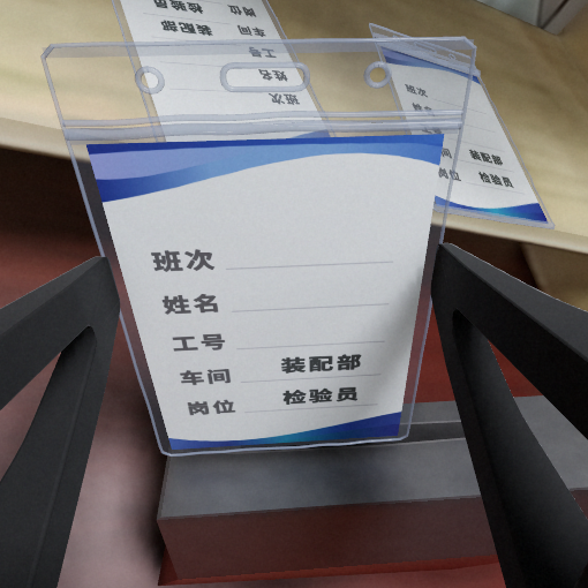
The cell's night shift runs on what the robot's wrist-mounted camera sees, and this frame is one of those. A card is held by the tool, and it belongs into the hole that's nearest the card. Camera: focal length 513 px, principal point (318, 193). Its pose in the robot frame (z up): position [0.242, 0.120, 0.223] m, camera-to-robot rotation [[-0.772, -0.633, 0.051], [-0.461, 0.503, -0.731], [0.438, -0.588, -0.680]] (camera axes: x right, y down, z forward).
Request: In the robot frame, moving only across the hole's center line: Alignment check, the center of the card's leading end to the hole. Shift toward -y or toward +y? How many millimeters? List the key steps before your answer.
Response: Move to the right ≈ 22.9 mm, along [-0.79, -0.42, 0.44]
Move away from the viewer ≈ 5.8 mm, along [0.37, -0.91, -0.20]
y: 22.9 × -0.42 + 5.8 × -0.91 = -14.9 mm
Answer: -y, 14.9 mm
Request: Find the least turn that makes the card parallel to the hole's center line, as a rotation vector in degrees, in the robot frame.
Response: [-1, -1, 0]
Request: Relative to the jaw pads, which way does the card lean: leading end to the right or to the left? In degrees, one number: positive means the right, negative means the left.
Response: 0
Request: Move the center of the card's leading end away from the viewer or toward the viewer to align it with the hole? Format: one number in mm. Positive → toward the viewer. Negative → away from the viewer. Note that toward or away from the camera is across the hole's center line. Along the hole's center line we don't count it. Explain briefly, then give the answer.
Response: Leading end at (286, 448), hole at (365, 435)
Gap along the axis ≈ 1.5 mm
Pushed straight in, it lands at (286, 451)
Its miss has a component of 19.1 px toward the viewer
Scale that way ≈ 3.3 px/mm
Offset = 19.1 / 3.3 = 5.8 mm
Answer: -5.8
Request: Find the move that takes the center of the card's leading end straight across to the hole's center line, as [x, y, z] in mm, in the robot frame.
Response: [-16.1, -14.8, 8.9]
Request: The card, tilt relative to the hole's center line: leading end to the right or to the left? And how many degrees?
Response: right, 1 degree
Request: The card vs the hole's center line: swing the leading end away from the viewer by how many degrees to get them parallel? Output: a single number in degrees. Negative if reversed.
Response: 1
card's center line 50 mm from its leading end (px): (279, 329)
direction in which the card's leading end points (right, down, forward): [0.00, 0.83, 0.56]
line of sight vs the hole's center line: 30 degrees
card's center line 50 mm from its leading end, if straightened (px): (281, 332)
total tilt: 1 degree
